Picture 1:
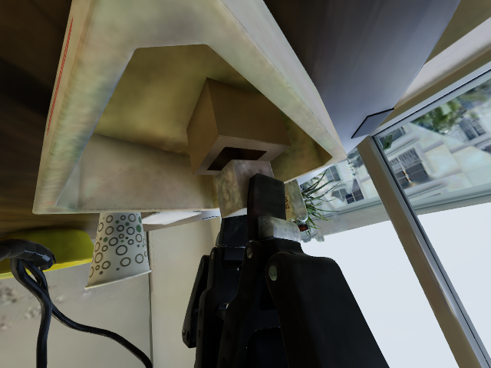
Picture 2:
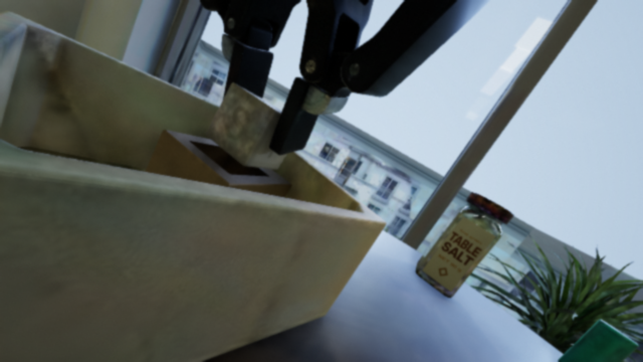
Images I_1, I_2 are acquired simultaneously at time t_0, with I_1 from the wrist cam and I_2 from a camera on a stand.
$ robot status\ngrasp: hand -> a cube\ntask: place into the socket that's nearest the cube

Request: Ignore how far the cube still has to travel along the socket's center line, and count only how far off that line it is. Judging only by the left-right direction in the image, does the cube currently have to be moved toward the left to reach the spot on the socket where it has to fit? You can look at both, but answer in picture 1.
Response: Yes
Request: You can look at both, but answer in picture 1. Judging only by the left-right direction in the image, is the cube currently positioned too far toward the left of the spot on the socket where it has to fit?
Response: No
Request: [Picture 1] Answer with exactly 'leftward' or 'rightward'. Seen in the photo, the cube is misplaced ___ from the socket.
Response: rightward
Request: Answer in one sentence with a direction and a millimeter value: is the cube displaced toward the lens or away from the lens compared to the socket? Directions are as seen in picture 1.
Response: It is displaced 3.7 mm away from the lens.
